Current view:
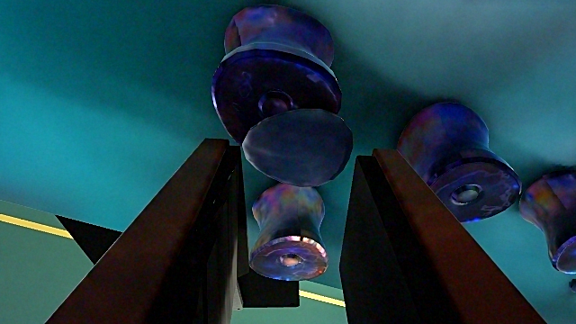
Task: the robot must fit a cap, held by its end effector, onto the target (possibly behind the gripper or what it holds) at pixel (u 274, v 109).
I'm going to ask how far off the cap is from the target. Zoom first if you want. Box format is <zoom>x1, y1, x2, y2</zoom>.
<zoom>130, 0, 390, 260</zoom>
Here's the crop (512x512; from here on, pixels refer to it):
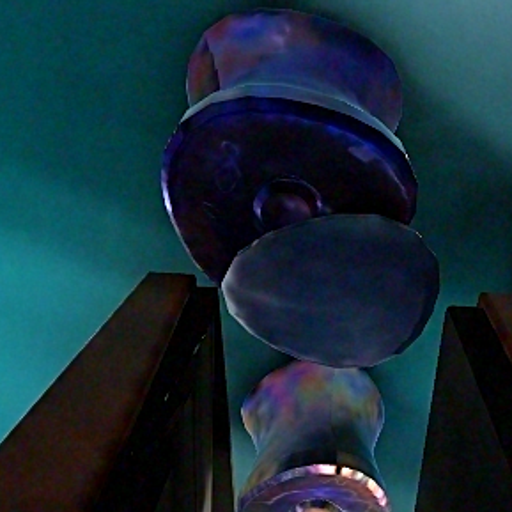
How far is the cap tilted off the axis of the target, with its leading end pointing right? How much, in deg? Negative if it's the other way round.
+1.3
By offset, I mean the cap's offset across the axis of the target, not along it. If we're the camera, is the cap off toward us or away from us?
away from us
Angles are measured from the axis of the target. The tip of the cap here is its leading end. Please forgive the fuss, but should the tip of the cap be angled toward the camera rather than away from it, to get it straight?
No
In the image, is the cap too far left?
No
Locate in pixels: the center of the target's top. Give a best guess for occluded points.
(284, 215)
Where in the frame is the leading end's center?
(335, 292)
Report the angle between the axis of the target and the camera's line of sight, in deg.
35.0
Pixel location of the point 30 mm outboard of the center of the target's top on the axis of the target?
(267, 506)
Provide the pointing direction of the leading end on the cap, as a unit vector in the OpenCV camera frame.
[0.03, -0.74, 0.67]
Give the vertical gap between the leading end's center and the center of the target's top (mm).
3
